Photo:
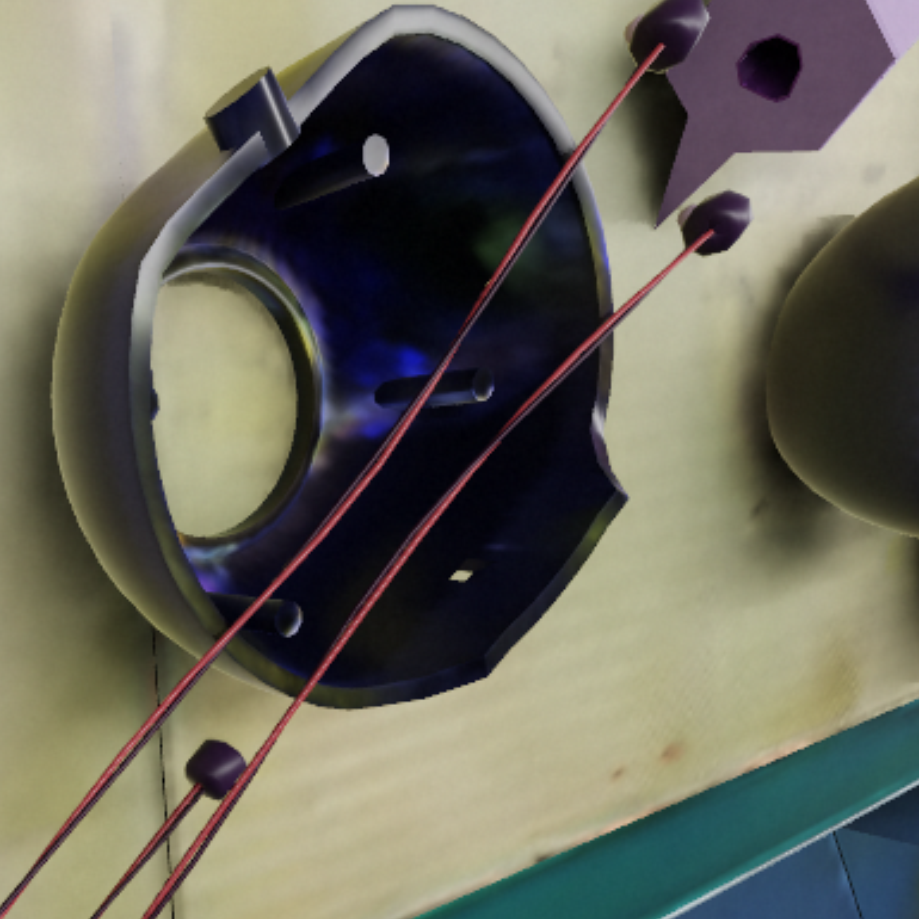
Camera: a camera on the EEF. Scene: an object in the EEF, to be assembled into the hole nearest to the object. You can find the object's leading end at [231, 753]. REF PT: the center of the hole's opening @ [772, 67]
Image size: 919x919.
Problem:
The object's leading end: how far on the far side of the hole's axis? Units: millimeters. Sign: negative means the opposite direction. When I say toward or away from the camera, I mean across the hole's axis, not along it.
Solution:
4.3
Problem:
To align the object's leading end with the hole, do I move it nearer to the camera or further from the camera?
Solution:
nearer
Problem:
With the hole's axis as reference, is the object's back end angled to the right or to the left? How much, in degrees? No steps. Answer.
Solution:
right, 1°
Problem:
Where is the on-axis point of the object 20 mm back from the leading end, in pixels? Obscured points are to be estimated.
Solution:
[117, 883]
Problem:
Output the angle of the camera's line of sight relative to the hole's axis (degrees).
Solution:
33°
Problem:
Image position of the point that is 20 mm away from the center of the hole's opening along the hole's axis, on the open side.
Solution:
[691, 155]
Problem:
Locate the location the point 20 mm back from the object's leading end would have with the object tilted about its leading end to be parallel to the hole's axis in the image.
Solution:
[116, 882]
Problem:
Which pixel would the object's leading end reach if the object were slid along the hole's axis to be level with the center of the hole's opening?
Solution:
[794, 124]
